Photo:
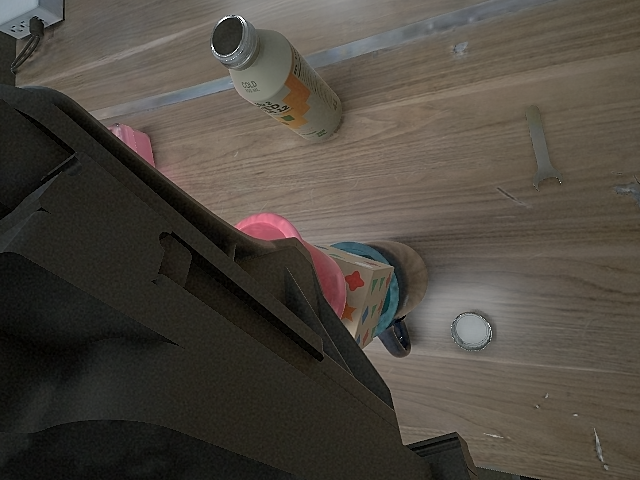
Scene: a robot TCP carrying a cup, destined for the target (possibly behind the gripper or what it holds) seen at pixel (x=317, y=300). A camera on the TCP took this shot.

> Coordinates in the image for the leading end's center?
(308, 297)

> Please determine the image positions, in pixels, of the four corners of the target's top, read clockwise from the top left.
(290, 242), (374, 270), (347, 363), (267, 327)

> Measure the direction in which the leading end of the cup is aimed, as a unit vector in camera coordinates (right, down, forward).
[0.61, 0.27, 0.74]

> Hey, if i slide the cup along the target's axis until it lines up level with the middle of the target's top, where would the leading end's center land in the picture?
(318, 294)

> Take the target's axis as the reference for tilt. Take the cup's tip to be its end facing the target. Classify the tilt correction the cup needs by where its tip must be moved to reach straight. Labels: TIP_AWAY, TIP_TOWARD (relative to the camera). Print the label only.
TIP_AWAY

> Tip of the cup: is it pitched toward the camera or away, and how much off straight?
Toward, 11°

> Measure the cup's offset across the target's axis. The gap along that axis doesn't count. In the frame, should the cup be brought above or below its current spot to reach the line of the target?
Below

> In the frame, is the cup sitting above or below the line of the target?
Above

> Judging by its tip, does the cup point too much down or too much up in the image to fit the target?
down

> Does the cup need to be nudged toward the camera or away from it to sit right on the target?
Away from it

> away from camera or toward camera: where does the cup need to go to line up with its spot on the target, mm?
away from camera, 1.9 mm
